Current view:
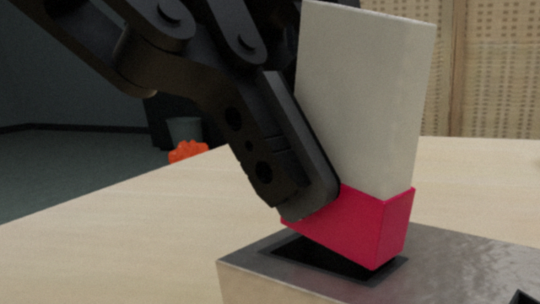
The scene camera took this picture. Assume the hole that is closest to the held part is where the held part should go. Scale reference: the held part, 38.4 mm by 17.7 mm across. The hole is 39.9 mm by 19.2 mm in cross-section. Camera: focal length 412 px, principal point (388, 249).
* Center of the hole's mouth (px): (331, 255)
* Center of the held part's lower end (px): (340, 236)
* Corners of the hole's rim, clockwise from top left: (268, 252), (305, 234), (396, 257), (365, 282)
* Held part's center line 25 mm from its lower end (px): (349, 164)
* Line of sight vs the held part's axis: 60 degrees
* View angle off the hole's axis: 64 degrees
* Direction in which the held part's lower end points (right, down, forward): [-0.16, 0.85, 0.51]
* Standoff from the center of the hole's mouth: 7.7 mm
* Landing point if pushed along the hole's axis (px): (341, 257)
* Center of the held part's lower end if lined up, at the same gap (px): (330, 234)
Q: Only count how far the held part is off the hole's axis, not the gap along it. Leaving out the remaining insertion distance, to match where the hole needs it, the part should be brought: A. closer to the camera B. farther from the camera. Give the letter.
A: B
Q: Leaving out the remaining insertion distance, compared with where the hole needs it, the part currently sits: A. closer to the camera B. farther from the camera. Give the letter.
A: A
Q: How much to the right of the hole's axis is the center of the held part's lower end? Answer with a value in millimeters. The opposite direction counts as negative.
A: 3.3
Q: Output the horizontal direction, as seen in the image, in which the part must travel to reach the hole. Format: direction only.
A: left
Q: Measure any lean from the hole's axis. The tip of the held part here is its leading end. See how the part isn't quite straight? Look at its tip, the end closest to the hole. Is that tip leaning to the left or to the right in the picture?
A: Left
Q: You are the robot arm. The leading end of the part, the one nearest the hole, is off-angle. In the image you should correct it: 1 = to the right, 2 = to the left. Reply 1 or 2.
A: 1
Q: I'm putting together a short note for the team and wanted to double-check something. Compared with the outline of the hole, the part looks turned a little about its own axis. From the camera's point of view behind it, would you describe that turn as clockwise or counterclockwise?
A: Clockwise
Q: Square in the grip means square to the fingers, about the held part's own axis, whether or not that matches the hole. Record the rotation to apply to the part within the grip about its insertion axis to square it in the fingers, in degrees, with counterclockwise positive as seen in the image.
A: +2°
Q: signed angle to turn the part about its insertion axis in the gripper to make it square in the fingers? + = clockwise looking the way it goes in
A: -2°
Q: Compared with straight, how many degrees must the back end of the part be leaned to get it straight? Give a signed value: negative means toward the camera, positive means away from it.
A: +7°
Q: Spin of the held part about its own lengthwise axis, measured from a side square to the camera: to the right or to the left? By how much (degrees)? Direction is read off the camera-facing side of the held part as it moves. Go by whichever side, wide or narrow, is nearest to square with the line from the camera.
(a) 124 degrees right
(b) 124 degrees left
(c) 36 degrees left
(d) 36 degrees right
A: c
